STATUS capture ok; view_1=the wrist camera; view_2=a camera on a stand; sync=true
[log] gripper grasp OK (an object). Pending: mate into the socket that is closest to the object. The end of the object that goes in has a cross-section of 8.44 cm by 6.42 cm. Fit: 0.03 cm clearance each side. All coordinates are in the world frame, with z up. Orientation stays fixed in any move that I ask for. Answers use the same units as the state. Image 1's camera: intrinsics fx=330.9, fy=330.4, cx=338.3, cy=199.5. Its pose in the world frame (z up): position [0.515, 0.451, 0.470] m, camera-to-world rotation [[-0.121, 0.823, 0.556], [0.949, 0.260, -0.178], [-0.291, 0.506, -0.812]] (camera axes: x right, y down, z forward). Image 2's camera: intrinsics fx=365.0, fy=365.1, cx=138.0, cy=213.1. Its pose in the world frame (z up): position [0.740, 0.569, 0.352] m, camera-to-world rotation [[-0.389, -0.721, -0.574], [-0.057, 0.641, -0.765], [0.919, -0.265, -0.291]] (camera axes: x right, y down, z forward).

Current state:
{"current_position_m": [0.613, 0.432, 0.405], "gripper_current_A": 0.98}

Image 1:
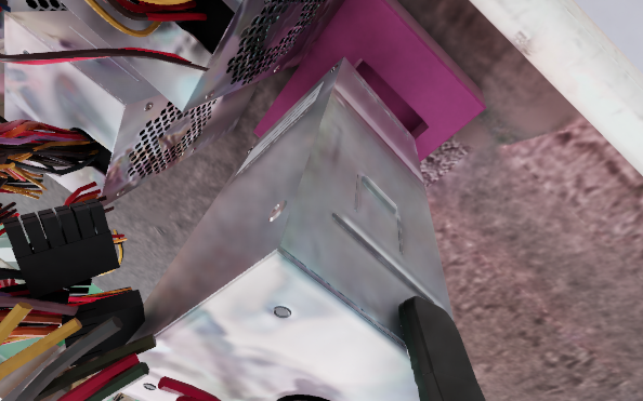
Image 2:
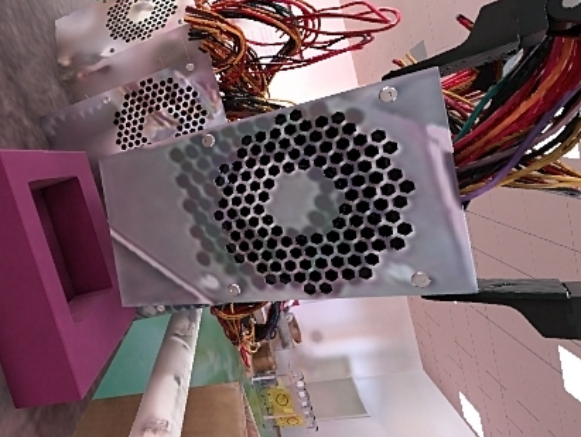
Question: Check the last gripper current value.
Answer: 0.98 A
